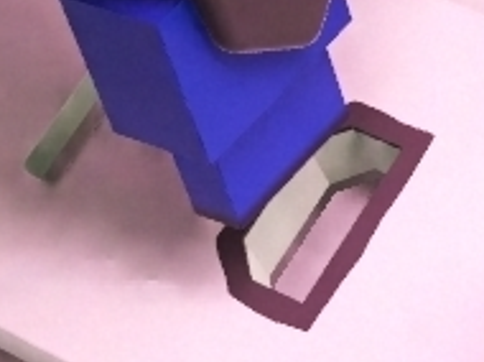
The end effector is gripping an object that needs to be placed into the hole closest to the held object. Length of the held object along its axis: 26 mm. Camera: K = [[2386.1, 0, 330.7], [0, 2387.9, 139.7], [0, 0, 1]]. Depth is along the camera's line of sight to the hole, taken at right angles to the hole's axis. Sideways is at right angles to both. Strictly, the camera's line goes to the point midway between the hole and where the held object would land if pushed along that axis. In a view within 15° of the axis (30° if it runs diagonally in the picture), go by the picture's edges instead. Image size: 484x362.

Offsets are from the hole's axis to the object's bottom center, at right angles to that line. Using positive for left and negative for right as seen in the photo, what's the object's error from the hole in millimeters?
+1.6 mm

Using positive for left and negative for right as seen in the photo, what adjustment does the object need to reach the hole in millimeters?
-1.6 mm

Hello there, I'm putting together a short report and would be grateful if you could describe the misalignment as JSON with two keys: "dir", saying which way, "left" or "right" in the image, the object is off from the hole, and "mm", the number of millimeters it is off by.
{"dir": "left", "mm": 1.6}

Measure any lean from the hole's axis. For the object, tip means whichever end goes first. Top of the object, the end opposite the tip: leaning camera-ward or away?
Away

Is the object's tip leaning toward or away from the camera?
It's leaning toward the camera.

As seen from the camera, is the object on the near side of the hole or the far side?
far

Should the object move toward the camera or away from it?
toward

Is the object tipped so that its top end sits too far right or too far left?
right

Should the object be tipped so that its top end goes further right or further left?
left
